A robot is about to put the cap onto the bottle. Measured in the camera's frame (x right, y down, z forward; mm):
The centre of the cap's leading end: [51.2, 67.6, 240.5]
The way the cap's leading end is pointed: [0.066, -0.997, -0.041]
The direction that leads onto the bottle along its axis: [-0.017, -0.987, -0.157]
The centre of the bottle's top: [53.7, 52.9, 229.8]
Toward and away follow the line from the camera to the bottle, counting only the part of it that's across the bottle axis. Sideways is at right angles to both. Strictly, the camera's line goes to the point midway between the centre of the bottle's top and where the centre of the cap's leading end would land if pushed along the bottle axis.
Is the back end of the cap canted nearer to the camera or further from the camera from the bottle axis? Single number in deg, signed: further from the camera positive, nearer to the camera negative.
-8
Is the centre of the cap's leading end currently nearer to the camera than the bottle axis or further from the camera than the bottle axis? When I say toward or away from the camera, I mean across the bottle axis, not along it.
further
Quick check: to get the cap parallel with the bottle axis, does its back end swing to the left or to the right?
right
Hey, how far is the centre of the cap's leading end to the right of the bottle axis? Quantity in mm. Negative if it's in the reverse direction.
-4.5
